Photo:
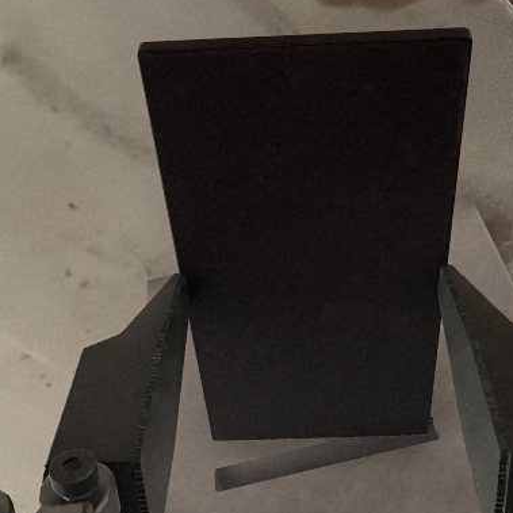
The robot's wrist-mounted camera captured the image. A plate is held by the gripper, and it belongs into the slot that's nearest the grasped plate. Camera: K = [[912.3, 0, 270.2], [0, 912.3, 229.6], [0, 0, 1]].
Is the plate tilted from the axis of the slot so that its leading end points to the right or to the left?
Left

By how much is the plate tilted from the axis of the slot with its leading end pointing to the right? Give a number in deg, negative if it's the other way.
-8.6

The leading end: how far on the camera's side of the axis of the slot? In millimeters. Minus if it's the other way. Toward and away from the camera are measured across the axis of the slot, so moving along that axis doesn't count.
0

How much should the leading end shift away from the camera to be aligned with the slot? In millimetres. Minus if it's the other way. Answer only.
0

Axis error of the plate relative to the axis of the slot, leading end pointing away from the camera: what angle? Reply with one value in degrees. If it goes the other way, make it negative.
9.5

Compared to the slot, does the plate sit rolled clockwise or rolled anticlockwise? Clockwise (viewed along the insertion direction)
Clockwise

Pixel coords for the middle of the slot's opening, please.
(325, 454)

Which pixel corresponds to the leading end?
(319, 433)

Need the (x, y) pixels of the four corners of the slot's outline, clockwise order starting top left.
(214, 469), (433, 416), (440, 438), (215, 492)

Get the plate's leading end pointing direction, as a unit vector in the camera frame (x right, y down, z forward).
[0.06, 0.71, 0.70]

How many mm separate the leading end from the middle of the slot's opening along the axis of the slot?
7 mm

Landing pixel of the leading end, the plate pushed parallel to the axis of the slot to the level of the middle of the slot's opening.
(325, 452)

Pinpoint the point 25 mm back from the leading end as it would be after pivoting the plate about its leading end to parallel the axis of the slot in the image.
(295, 361)
